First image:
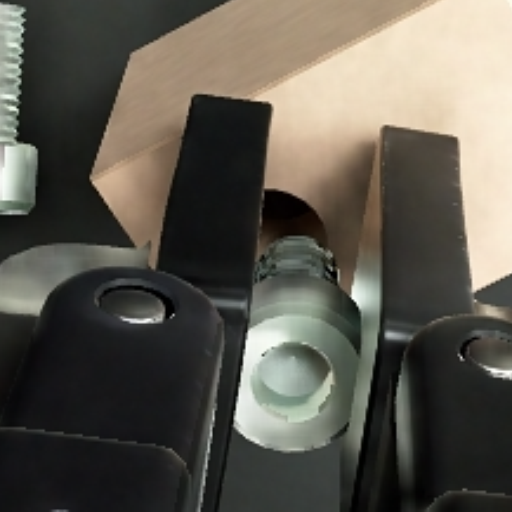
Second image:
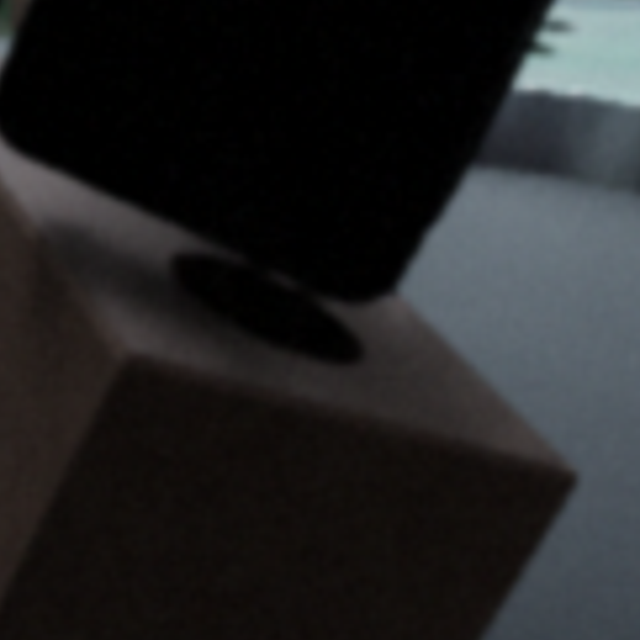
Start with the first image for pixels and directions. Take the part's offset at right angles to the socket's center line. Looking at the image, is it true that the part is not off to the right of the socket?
No
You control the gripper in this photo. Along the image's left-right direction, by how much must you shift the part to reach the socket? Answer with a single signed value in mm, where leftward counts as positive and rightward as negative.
+3.0 mm
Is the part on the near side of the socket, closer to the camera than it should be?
No
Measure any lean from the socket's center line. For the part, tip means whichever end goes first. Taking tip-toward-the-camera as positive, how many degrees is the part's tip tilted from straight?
-11 degrees
